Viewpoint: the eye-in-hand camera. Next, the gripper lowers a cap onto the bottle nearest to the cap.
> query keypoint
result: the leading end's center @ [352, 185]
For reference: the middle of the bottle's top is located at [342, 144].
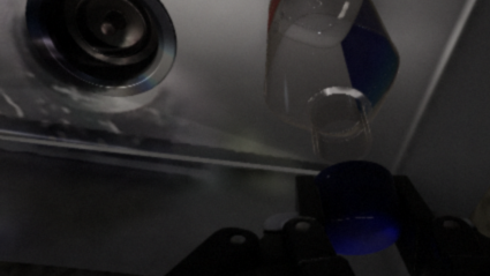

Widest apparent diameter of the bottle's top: 60 px
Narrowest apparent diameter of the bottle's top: 46 px
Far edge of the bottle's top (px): [346, 166]
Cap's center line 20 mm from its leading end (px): [358, 233]
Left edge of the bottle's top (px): [312, 149]
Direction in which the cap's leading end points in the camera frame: [-0.02, -0.72, 0.70]
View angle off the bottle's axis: 40°
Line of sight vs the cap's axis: 56°
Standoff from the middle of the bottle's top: 23 mm
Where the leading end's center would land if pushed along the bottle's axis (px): [344, 147]
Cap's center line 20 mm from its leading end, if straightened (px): [360, 226]
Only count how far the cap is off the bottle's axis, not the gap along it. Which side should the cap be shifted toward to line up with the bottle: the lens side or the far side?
the lens side
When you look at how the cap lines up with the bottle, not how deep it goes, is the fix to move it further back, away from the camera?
No
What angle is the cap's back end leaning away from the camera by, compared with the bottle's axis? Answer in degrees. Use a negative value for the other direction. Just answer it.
10
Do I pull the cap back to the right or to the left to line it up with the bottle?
left
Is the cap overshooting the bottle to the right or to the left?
right
